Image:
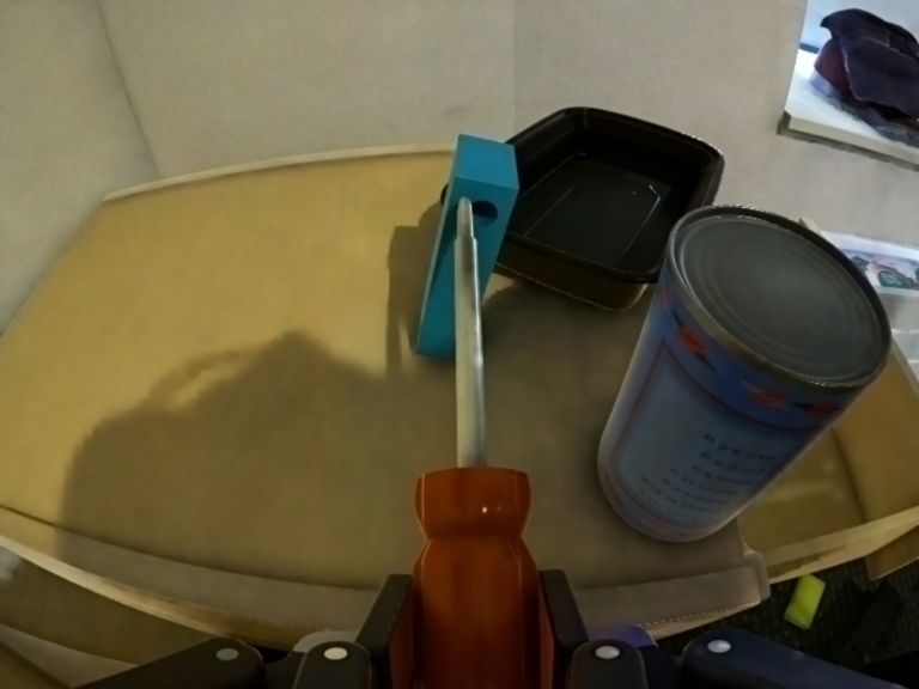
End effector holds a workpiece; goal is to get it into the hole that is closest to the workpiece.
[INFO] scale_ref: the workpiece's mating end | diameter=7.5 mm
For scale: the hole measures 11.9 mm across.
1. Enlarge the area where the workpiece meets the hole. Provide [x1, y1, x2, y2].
[400, 120, 550, 270]
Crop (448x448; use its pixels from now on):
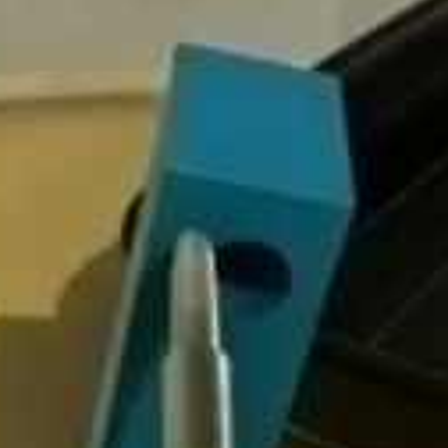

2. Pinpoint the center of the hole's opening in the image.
[245, 280]

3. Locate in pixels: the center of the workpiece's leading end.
[191, 231]

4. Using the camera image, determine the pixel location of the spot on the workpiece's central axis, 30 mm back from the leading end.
[197, 419]

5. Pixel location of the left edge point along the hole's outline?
[198, 278]

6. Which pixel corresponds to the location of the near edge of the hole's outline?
[247, 240]

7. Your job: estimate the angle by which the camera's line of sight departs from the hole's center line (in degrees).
33°

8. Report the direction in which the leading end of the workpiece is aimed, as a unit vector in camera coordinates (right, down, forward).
[-0.02, -0.87, 0.49]

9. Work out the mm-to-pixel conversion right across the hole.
7.9

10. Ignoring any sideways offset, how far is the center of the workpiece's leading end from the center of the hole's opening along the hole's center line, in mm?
4 mm

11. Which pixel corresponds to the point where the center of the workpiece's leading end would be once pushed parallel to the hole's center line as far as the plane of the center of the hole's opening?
[192, 215]

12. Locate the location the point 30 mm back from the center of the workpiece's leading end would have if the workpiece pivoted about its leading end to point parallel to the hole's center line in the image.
[181, 377]

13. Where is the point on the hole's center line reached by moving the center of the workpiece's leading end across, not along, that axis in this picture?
[245, 296]

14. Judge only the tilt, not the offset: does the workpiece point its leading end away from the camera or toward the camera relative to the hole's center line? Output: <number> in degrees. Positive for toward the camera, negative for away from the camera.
+12

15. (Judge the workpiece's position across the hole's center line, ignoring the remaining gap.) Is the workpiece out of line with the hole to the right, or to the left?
left

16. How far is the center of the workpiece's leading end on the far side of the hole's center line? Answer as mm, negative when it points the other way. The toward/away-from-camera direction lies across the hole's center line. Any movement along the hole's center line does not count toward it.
-9

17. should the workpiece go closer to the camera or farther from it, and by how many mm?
farther from the camera, 9 mm

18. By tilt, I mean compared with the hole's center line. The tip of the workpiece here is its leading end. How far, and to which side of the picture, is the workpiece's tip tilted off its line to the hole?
3° to the left

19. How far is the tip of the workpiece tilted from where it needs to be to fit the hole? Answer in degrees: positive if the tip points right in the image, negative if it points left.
-3°

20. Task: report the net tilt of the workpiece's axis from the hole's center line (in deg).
12°
